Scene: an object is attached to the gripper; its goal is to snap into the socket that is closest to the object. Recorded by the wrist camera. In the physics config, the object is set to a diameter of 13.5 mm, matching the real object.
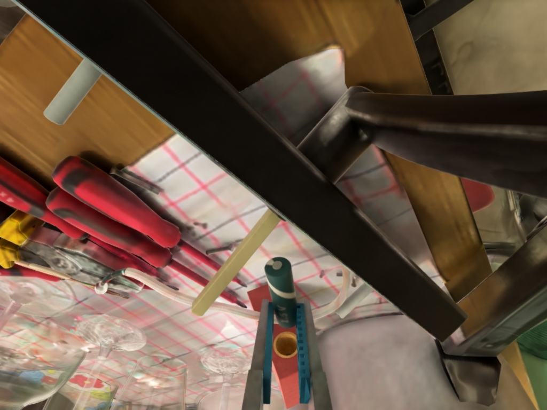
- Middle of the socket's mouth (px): (286, 344)
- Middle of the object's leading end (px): (288, 318)
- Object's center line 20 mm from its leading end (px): (284, 297)
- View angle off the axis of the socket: 27°
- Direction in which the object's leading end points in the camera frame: [0.14, 0.79, 0.60]
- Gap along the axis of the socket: 35.6 mm
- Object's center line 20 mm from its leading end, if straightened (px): (284, 298)
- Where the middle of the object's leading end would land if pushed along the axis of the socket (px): (293, 347)
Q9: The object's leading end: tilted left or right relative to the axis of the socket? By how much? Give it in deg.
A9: 1° right
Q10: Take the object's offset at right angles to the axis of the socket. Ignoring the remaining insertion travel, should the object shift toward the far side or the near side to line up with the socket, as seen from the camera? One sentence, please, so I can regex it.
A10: It should shift toward the far side.
